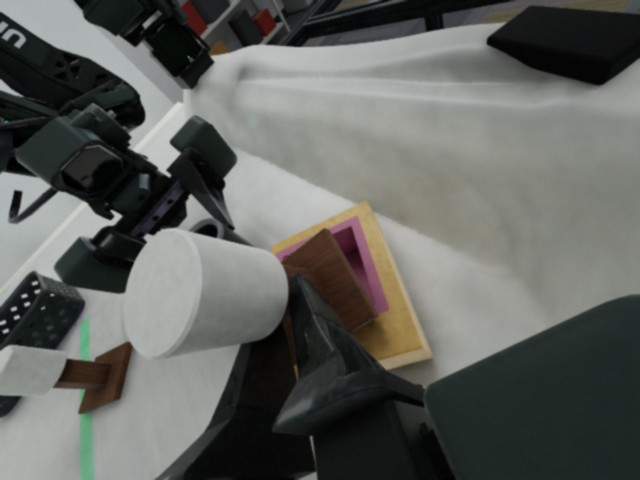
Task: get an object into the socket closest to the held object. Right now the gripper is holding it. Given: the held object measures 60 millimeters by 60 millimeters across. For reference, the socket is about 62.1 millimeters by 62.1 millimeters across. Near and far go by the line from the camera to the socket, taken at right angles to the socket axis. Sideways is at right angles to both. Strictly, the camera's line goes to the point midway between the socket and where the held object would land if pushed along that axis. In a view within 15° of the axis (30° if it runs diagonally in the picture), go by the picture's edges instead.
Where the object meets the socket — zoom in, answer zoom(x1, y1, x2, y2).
zoom(70, 80, 420, 430)
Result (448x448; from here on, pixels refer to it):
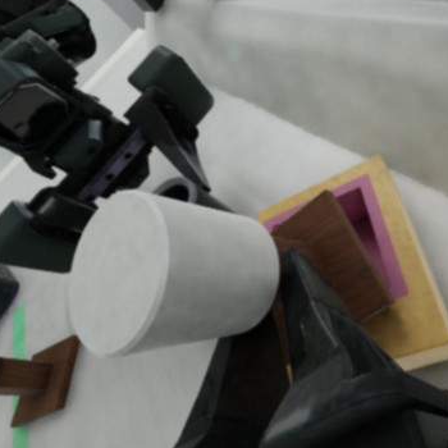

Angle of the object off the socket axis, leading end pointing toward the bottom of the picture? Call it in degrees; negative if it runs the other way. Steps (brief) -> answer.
Leading end at (313, 275)
50 mm back along its center line: (242, 273)
If it were straight, that would be at (249, 233)
The difference has a component of 35.0 px toward the bottom of the picture
At about 2.79 px/mm, that's 35.0 / 2.79 = 12.5 mm
Its rear end leans asin(12.5 / 50) = 14° that way, so its leading end points toward the top of the picture
So: -14

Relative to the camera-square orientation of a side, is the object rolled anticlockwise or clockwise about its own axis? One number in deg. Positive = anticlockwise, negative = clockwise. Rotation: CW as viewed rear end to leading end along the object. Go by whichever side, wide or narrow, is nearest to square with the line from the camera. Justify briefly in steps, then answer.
Across its leading end, its midline runs from (289, 225) to (341, 334)
Square to the camera, that would run from (315, 215) to (311, 340)
So it's rolled about 32° anticlockwise
So: 32

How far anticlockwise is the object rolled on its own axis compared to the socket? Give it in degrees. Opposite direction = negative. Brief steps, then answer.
Across its leading end, its midline runs from (289, 225) to (341, 334)
Matched to the socket, that would run from (296, 220) to (332, 338)
So it's rolled about 10° anticlockwise
So: 10

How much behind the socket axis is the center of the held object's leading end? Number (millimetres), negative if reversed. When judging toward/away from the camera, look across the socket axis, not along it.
-14.2

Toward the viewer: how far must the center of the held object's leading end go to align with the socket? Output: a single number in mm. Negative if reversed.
-14.2

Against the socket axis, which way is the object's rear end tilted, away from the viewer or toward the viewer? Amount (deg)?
toward, 9°

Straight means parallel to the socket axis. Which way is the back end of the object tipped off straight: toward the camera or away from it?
The back end is tipped toward the camera.

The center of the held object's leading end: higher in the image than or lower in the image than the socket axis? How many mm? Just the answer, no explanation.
lower, 12.7 mm

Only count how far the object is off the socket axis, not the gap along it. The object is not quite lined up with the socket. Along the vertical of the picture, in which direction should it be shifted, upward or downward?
Upward
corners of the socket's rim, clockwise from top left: (272, 226), (360, 186), (391, 285), (280, 324)
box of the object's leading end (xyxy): [250, 191, 396, 363]
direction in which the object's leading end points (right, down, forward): [0.49, 0.20, 0.85]
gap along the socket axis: 14.3 mm
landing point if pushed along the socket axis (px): (326, 284)
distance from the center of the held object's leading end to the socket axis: 19.0 mm
